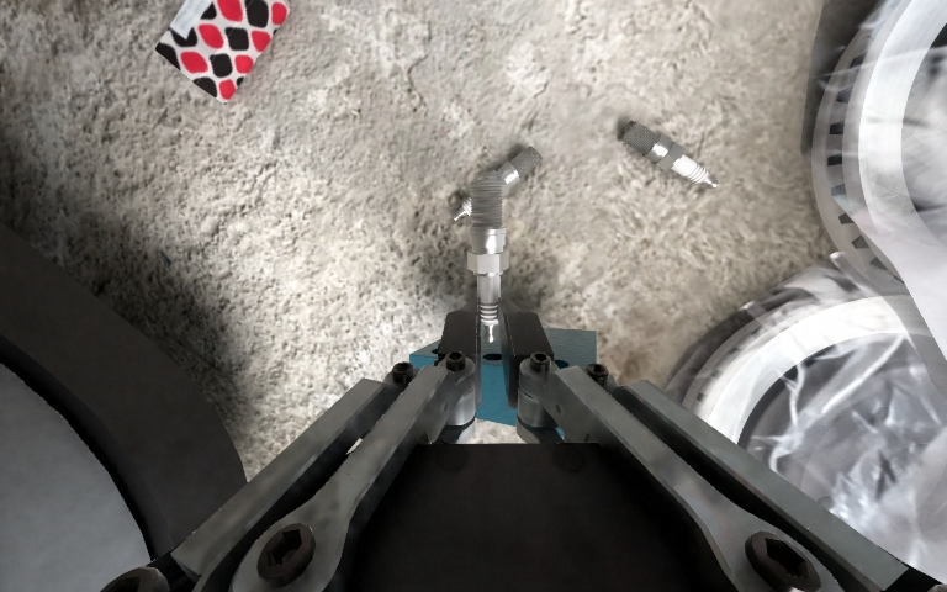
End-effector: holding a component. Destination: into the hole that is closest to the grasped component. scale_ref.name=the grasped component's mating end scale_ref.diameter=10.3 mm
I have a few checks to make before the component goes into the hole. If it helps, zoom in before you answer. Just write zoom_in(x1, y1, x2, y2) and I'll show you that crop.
zoom_in(420, 240, 550, 370)
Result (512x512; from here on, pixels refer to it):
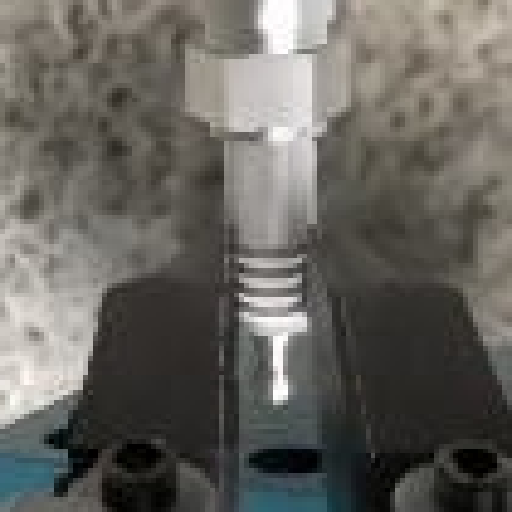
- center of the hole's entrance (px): x=289, y=460
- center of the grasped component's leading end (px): x=275, y=390
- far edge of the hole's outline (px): x=289, y=446
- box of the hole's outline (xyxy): [245, 446, 333, 475]
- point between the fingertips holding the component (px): x=269, y=231
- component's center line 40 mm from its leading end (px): x=267, y=76
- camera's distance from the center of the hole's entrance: 14.1 cm
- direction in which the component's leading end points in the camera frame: [0.04, 0.94, 0.33]
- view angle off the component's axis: 62 deg
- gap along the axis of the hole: 9.1 mm
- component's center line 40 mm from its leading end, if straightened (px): x=266, y=69
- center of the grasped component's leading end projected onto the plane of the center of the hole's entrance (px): x=277, y=460

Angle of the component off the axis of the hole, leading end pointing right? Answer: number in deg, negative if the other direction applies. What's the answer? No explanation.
0

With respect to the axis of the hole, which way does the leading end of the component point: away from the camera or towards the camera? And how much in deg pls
away, 13 deg
